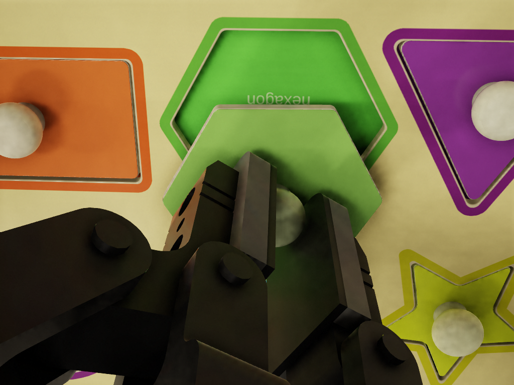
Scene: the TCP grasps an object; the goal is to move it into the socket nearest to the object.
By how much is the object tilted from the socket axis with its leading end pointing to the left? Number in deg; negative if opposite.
4
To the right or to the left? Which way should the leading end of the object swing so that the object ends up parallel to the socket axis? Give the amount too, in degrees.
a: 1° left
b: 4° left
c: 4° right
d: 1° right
c
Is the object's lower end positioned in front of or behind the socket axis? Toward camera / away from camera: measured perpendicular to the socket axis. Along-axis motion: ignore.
Behind
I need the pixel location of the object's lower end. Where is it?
[272, 194]
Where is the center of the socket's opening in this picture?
[278, 125]
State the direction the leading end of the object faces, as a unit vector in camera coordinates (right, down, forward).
[-0.03, -0.45, 0.89]
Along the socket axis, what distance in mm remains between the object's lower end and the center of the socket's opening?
11.7 mm
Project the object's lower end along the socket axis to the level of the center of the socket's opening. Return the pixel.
[273, 174]
